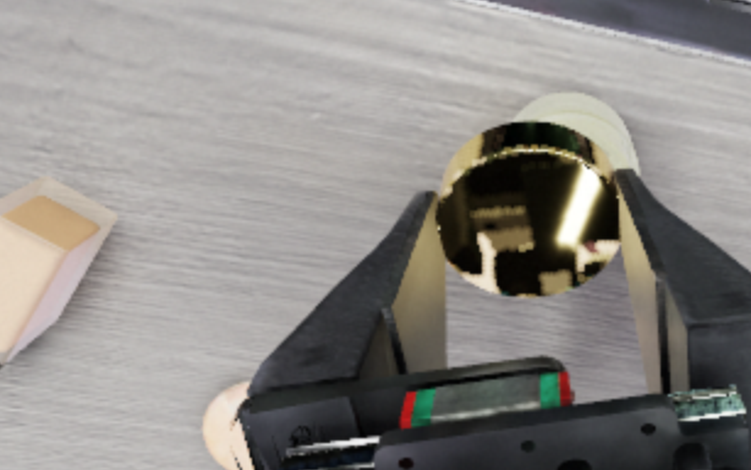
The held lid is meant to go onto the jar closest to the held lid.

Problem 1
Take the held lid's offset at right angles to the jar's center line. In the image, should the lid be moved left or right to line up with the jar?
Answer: Right

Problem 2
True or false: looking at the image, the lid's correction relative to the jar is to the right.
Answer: True

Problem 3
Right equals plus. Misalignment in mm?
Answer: -13.2 mm

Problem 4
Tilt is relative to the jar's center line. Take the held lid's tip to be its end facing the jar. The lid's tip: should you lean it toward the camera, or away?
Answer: away

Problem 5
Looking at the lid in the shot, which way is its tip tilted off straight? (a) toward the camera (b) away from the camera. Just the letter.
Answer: a

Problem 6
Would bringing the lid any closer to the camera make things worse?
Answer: Yes

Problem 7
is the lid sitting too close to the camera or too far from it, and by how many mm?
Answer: too close to the camera, 11.5 mm
